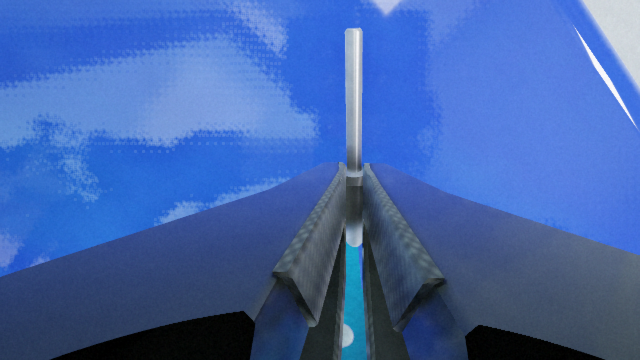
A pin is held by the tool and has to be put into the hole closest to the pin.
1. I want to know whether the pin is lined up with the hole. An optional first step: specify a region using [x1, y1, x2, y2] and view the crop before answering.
[210, 70, 500, 360]
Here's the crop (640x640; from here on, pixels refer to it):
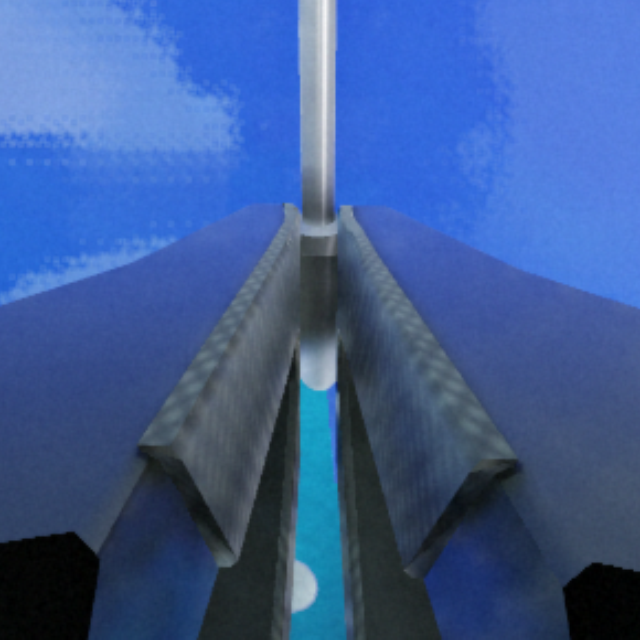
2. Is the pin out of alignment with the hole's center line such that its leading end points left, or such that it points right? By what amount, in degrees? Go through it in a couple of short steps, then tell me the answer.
Leading end at (318, 384)
30 mm back along its center line: (317, 119)
If it were straight, that would be at (367, 124)
The difference has a component of 49.4 px left
At about 10.94 px/mm, that's 49.4 / 10.94 = 4.5 mm
Its back end leans asin(4.5 / 30) = 9° that way, so its leading end points right
So: 9° right
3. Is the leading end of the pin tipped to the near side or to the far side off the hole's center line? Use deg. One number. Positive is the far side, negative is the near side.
0
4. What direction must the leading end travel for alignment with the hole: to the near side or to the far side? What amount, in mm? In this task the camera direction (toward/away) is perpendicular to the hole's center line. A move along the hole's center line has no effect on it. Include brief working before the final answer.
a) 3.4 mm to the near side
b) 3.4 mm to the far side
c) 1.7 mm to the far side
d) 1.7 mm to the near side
Leading end at (318, 384), hole at (286, 583)
Gap along the axis ≈ 28.0 mm
Pushed straight in, it lands at (286, 560)
Its miss has a component of 22.4 px to the far side
Scale that way ≈ 6.64 px/mm
Offset = 22.4 / 6.64 = 3.4 mm
So: a
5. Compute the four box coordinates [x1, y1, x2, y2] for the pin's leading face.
[299, 373, 338, 396]
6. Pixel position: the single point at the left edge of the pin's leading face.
(299, 382)
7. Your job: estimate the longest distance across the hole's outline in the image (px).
61
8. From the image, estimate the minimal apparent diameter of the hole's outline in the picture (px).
50
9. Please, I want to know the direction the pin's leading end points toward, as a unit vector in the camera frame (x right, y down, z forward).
[0.05, 0.90, 0.44]
